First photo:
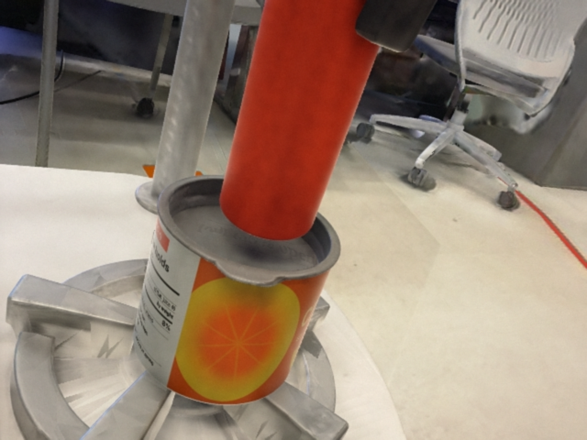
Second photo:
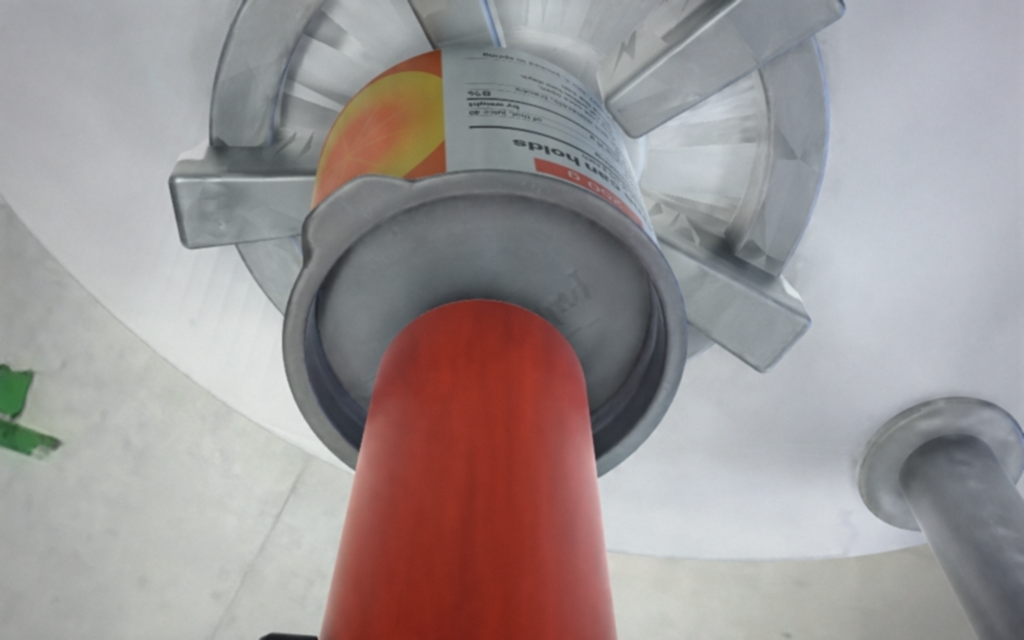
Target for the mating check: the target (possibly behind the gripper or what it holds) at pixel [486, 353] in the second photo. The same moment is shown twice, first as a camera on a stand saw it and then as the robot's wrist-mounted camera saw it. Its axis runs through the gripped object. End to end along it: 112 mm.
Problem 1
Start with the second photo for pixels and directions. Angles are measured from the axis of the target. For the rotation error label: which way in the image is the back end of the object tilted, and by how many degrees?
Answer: Left, 2°

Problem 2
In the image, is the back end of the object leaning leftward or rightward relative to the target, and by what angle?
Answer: Leftward, 2°

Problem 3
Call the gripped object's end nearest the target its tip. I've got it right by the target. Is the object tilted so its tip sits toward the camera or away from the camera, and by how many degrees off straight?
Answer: Tip away from the camera, 7°

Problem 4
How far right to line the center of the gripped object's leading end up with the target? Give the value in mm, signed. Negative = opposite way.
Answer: +1.2

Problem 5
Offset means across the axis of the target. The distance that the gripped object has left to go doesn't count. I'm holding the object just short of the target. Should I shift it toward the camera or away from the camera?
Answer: I should shift it toward the camera.

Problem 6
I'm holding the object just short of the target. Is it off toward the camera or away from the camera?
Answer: It's off away from the camera.

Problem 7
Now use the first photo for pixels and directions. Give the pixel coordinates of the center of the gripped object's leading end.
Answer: [266, 211]

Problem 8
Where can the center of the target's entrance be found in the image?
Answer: [252, 220]

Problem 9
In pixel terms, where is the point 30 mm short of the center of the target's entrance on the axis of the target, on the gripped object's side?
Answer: [277, 143]

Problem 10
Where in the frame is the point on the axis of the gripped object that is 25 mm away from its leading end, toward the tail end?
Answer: [284, 151]

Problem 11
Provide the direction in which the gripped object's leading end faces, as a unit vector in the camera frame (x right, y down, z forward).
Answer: [-0.27, 0.78, 0.56]

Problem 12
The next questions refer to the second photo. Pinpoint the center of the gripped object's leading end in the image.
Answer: [480, 391]

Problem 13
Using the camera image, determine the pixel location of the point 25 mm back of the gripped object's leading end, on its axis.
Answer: [476, 473]

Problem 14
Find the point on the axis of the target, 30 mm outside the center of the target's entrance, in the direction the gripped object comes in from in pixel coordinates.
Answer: [491, 471]

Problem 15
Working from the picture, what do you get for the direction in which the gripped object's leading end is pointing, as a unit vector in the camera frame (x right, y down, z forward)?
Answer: [0.00, -0.43, 0.90]

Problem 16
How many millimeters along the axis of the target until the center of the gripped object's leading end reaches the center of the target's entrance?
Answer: 3.0 mm

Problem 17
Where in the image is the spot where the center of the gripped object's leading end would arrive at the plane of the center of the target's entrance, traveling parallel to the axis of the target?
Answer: [480, 380]

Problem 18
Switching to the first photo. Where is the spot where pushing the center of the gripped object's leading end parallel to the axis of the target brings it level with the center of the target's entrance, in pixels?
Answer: [263, 218]
